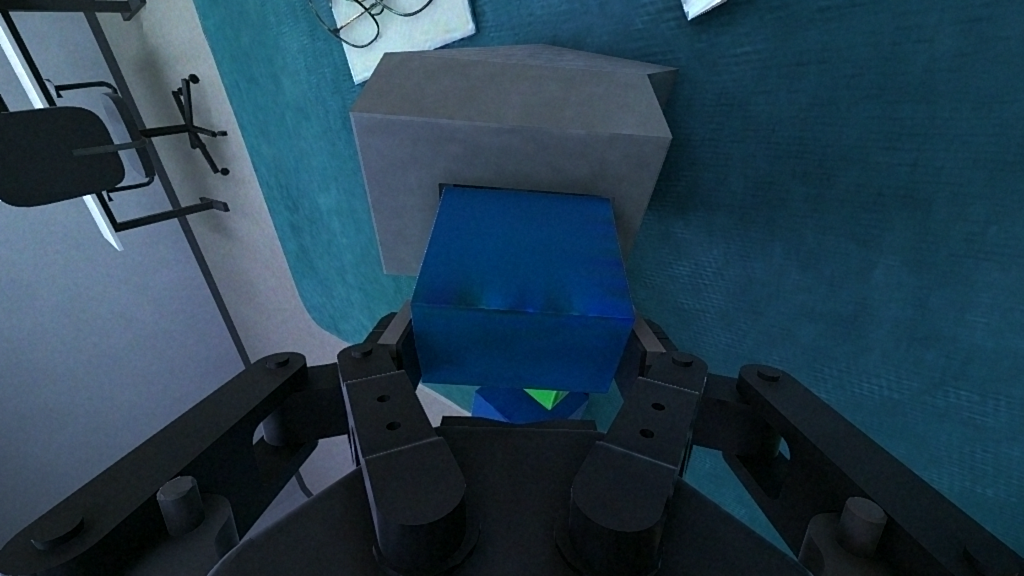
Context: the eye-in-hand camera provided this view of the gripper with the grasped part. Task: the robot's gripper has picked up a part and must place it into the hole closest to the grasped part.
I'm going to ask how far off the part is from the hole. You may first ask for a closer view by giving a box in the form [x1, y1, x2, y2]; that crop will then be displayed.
[370, 130, 670, 430]
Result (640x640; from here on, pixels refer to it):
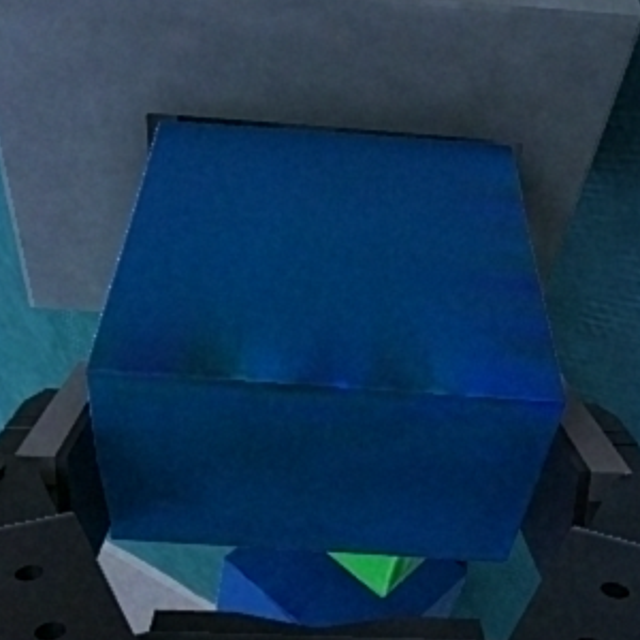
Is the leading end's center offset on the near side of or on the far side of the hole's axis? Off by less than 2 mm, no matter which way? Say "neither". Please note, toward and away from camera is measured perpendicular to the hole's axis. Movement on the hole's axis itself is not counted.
Near side
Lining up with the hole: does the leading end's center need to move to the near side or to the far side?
Far side
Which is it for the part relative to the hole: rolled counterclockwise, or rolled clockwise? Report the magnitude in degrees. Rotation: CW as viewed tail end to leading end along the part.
0 deg
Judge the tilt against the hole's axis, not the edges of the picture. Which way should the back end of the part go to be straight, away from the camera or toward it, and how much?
Away from the camera, 4 degrees.
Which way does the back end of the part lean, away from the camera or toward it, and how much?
Toward the camera, 4 degrees.
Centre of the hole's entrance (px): [326, 218]
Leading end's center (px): [328, 217]
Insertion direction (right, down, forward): [0.04, -0.74, 0.67]
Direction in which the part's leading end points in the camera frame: [0.03, -0.69, 0.72]
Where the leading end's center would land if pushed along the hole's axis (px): [328, 208]
